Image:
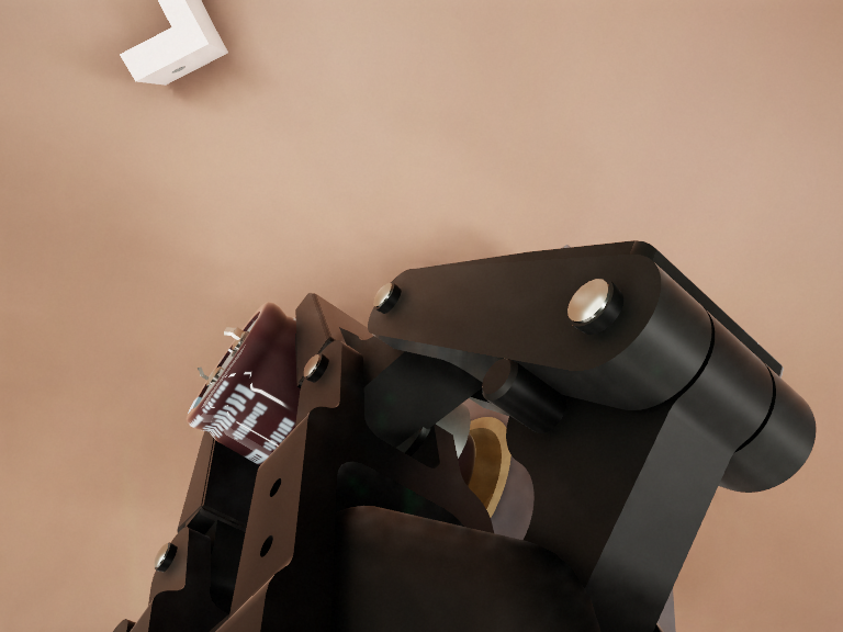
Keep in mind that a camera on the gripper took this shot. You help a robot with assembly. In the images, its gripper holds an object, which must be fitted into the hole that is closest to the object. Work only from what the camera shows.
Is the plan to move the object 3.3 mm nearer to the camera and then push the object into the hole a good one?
Yes. It's already straight, so go ahead.
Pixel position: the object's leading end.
[436, 488]
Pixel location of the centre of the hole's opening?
[448, 495]
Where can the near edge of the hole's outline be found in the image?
[482, 517]
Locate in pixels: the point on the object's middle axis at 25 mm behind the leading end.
[355, 438]
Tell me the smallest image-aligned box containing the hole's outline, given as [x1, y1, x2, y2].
[400, 428, 501, 571]
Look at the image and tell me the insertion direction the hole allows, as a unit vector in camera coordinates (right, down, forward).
[0.78, 0.57, 0.27]
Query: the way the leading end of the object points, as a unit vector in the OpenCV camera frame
[0.78, 0.56, 0.28]
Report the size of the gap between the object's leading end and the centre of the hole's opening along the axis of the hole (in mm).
2.3
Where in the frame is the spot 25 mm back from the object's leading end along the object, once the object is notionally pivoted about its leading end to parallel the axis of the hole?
[356, 436]
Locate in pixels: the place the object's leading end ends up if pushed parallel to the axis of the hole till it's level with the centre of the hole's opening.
[443, 492]
